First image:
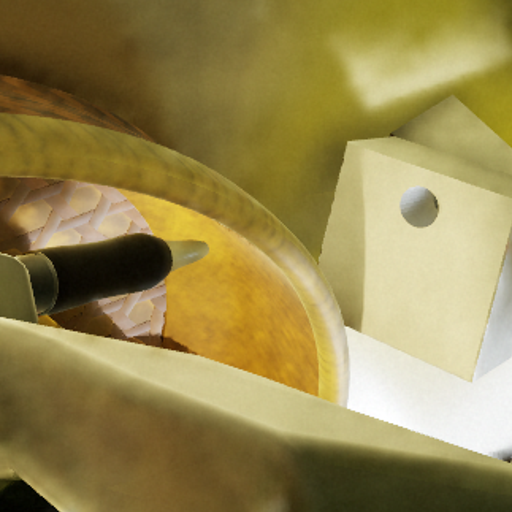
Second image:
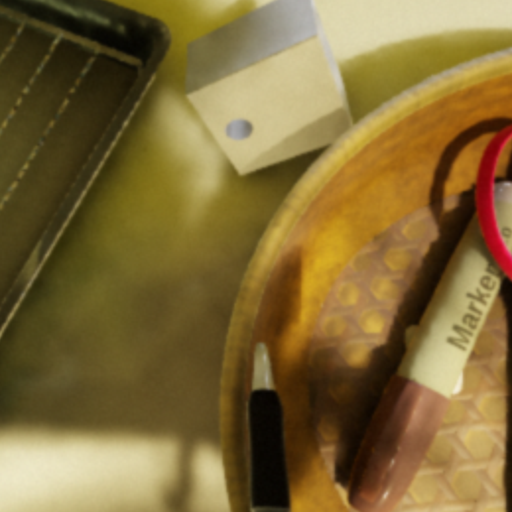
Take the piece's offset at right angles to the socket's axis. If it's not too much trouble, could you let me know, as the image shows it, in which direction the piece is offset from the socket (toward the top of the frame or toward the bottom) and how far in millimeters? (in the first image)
Toward the top of the frame, 2.1 mm

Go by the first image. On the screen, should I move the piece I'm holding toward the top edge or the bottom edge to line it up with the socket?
bottom

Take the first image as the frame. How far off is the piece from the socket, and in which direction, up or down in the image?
2.1 mm up

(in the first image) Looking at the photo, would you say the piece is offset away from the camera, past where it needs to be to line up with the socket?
Yes
